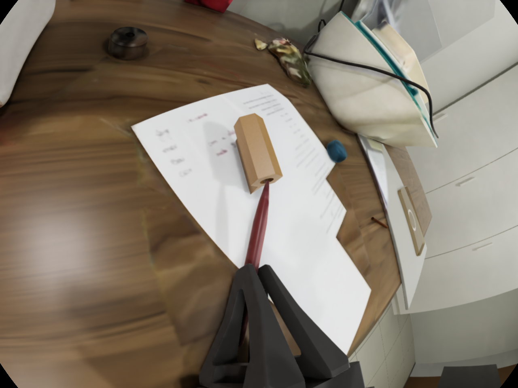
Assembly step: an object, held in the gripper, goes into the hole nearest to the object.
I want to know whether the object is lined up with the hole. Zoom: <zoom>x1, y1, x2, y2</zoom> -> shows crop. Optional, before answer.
<zoom>220, 140, 320, 240</zoom>
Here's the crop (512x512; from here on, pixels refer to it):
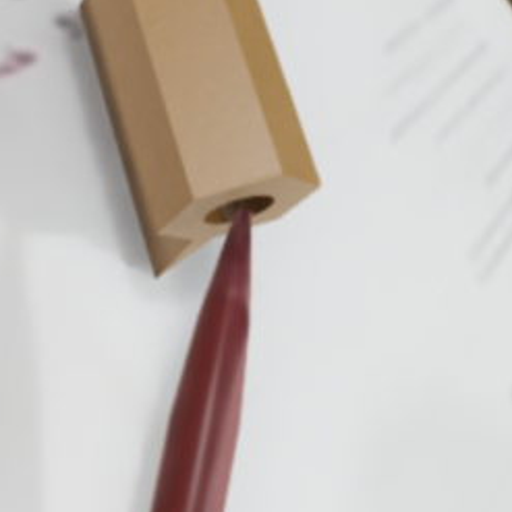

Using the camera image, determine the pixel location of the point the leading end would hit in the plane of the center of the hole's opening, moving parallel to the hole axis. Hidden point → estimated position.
[241, 196]

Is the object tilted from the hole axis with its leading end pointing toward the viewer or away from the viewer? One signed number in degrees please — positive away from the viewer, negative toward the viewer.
+5.9

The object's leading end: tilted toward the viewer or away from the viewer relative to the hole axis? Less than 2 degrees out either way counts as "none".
away

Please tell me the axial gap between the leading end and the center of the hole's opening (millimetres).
1.6

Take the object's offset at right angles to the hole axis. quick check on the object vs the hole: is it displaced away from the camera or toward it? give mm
toward the camera, 6.0 mm

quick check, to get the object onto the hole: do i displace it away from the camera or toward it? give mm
away from the camera, 6.0 mm

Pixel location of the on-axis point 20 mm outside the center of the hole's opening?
[280, 344]

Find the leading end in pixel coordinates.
[245, 206]

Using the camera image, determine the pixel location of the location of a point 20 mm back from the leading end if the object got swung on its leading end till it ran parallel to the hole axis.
[288, 346]

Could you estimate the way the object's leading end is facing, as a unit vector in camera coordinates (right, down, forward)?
[0.19, -0.94, 0.27]

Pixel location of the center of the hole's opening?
[239, 210]

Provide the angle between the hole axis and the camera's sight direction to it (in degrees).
73.6

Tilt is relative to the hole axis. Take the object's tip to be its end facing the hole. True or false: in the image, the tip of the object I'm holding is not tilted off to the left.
True

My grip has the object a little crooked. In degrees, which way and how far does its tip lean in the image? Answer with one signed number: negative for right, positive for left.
-26.2°
